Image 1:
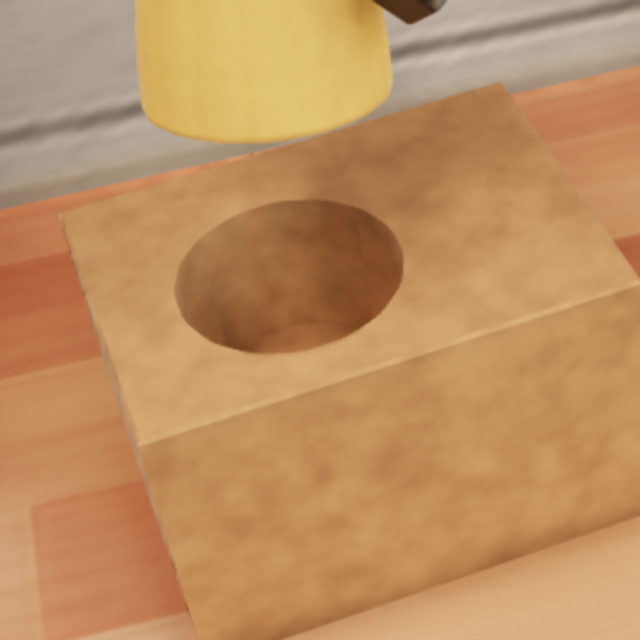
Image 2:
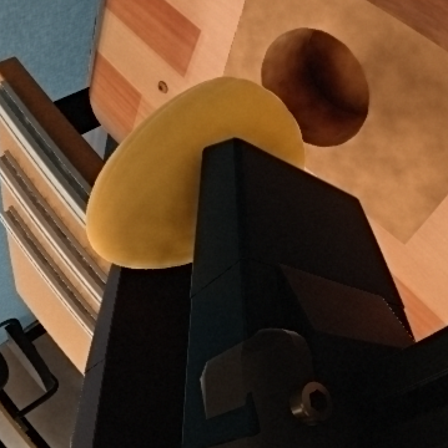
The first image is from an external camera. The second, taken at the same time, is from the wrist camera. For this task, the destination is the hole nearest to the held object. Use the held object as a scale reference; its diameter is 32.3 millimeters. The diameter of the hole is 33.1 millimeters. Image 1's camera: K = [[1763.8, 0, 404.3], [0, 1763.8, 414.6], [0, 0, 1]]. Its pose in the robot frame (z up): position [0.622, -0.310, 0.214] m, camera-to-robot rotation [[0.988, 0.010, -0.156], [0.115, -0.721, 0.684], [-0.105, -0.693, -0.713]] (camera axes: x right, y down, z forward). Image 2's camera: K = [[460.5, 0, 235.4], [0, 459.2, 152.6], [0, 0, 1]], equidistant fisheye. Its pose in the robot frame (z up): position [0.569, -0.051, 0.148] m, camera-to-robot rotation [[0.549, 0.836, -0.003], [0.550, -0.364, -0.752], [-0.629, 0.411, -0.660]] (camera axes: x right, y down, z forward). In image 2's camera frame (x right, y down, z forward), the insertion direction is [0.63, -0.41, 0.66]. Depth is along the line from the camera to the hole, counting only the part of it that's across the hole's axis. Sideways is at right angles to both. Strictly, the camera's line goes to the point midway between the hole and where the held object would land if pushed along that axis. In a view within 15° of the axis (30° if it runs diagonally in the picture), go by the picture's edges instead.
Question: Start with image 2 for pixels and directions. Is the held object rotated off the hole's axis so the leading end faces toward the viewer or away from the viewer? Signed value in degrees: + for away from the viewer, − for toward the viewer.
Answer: 13.9
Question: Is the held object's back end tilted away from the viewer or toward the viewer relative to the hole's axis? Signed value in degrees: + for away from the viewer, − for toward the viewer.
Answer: -13.9
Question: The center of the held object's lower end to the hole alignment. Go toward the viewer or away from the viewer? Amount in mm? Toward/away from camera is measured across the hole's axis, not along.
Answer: Toward, 1.9 mm
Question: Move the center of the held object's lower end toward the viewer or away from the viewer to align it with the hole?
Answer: Toward
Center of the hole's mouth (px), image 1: x=288, y=273
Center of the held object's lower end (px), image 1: x=267, y=95
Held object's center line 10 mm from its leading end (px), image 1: x=259, y=21
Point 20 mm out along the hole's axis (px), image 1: x=266, y=162
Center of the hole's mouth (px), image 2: x=311, y=89
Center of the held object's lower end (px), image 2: x=236, y=149
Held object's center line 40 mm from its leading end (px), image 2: x=110, y=233
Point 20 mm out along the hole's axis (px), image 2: x=267, y=115
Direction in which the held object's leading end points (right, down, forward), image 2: [0.47, -0.32, 0.82]
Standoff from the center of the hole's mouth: 32.3 mm
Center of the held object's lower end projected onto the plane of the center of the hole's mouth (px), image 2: x=312, y=100
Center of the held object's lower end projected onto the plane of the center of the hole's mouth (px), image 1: x=304, y=282
